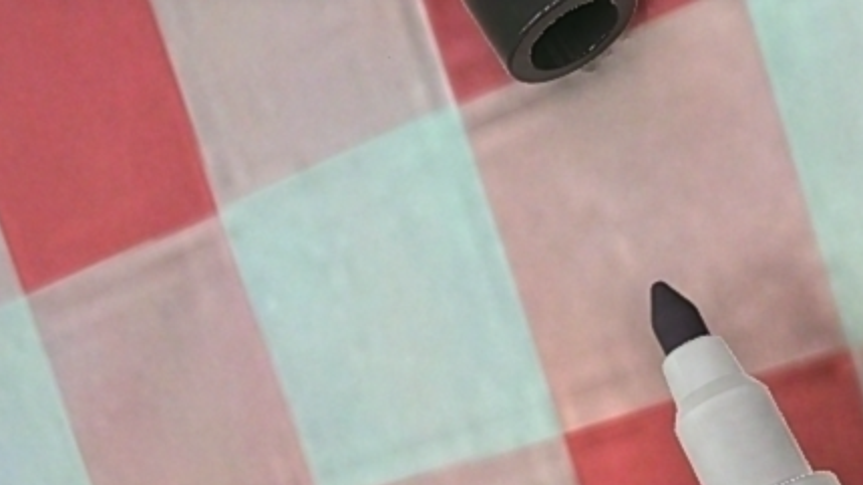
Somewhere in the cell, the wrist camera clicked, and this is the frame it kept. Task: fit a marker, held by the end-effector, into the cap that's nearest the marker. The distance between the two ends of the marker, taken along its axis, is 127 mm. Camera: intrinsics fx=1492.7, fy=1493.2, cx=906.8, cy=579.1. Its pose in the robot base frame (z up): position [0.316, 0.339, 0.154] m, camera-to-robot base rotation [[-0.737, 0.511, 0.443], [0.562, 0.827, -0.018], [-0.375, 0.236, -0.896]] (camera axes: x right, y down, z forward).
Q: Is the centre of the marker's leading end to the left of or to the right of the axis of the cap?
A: Left
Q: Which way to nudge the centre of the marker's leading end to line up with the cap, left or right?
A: Right
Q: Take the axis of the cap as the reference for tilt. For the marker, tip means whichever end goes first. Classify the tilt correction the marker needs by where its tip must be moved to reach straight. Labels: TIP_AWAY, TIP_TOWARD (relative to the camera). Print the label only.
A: TIP_TOWARD
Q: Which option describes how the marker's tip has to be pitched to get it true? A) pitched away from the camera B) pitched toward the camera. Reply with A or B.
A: B
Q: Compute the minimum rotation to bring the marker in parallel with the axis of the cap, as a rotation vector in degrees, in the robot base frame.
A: [-7, 0, 4]
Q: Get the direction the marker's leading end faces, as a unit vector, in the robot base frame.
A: [-0.07, -0.99, -0.12]
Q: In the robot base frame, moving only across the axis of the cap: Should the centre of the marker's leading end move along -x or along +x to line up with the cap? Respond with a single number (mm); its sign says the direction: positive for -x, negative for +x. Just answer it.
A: 4.5
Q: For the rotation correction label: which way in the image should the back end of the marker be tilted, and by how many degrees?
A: Right, 7°
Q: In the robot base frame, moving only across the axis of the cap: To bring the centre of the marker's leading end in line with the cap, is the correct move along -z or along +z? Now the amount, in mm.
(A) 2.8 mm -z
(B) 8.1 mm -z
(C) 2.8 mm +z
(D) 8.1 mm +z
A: B
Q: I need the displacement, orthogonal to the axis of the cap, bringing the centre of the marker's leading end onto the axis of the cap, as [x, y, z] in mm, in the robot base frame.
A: [-4.5, 0.0, -8.1]
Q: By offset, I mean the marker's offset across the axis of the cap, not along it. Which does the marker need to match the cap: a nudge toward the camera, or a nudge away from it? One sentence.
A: It needs a nudge away from the camera.
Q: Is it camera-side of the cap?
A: Yes.
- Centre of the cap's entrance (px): (574, 35)
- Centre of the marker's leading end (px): (656, 283)
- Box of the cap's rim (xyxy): [531, 0, 617, 69]
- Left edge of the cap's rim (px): (532, 64)
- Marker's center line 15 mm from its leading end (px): (720, 408)
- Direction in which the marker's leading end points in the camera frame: [-0.46, -0.88, 0.10]
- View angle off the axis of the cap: 66°
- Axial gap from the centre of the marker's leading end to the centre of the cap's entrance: 28.7 mm
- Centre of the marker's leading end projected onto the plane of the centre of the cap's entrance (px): (502, 57)
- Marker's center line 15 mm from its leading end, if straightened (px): (737, 401)
